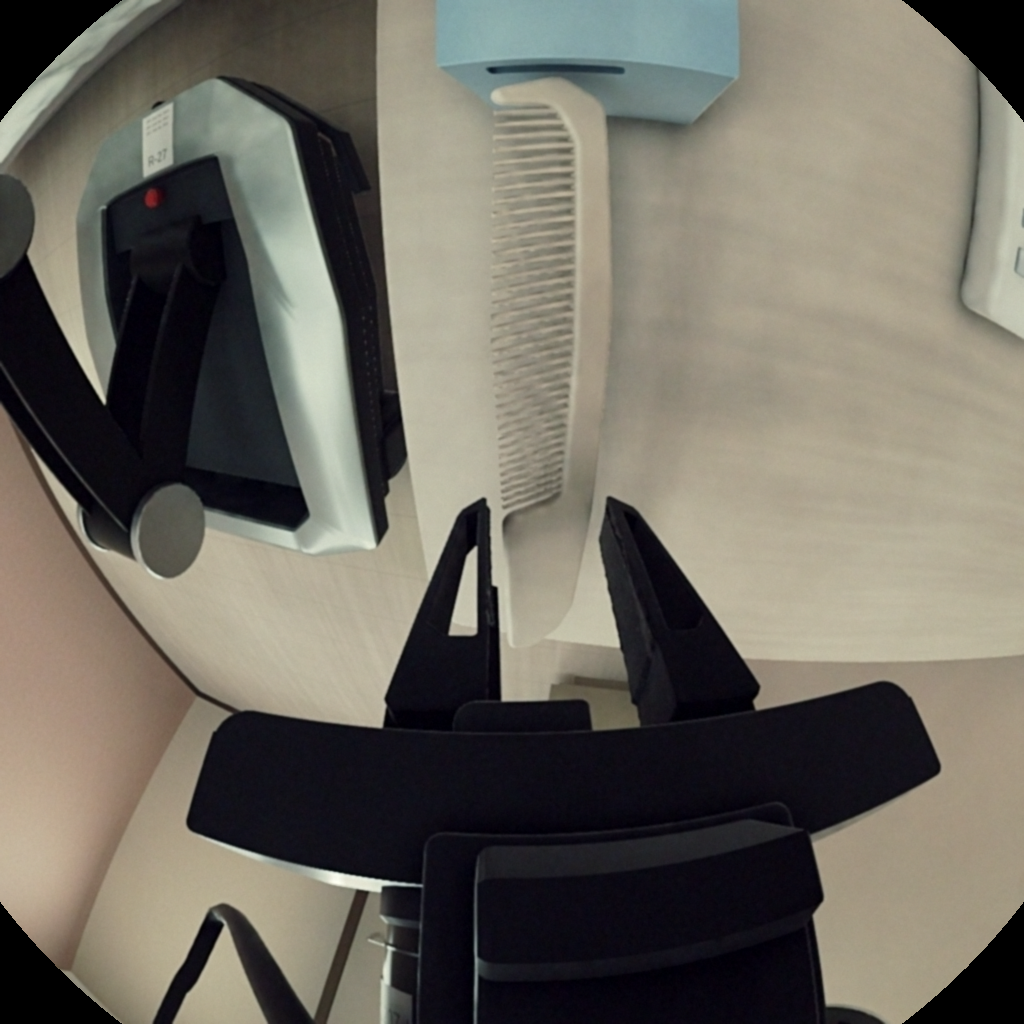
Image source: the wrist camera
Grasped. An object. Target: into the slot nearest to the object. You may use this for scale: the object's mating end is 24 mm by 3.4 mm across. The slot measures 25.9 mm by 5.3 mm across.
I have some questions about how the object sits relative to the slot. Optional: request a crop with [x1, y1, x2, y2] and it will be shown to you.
[320, 0, 830, 510]
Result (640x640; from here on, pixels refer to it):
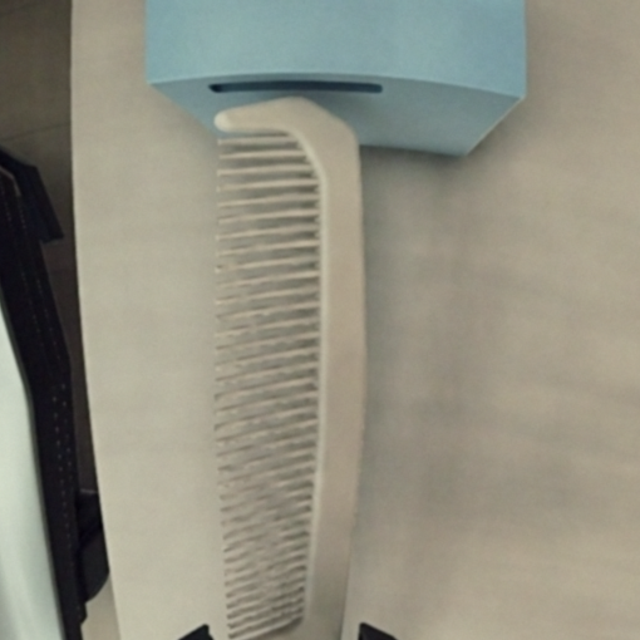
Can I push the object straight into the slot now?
Not yet. Twist the object 32 deg anticlockwise, as seen from its back end. Then guide it straight in.
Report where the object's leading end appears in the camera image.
[294, 97]
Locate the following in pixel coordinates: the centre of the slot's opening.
[294, 85]
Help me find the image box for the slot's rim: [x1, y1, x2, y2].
[205, 84, 383, 93]
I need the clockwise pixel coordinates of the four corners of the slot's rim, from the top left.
[205, 84], [383, 84], [382, 93], [214, 93]
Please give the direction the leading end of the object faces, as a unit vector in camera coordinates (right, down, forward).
[0.00, -0.77, -0.63]
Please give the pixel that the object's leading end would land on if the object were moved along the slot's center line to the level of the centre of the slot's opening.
[294, 84]
